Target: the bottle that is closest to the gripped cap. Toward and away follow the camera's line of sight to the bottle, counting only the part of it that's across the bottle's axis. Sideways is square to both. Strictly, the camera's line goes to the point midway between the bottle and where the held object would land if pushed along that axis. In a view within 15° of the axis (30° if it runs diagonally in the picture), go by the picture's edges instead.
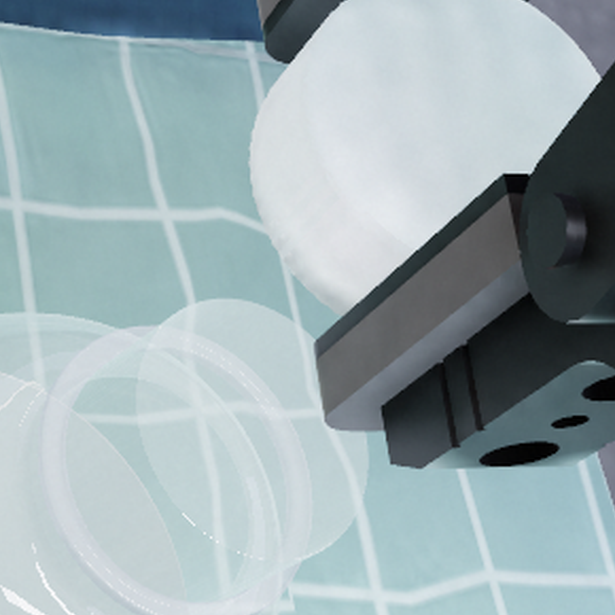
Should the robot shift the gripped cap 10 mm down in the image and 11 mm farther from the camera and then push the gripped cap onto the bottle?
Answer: Not yet. That move goes the wrong way. Swing the gripped cap's tail end 6 degrees down in the image and 11 degrees farther from the camera, pivoting on its leading end. Shift the gripped cap 10 mm down in the image and 11 mm closer to the camera. Then guide it straight on.
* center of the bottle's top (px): (256, 426)
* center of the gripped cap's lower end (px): (406, 190)
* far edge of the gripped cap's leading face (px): (515, 117)
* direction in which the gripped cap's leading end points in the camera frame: [-0.36, 0.43, 0.83]
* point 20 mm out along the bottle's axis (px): (384, 346)
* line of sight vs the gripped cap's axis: 37 degrees
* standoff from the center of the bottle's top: 22 mm
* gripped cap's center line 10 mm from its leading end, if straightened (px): (477, 141)
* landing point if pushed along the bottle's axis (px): (267, 289)
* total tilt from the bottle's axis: 13 degrees
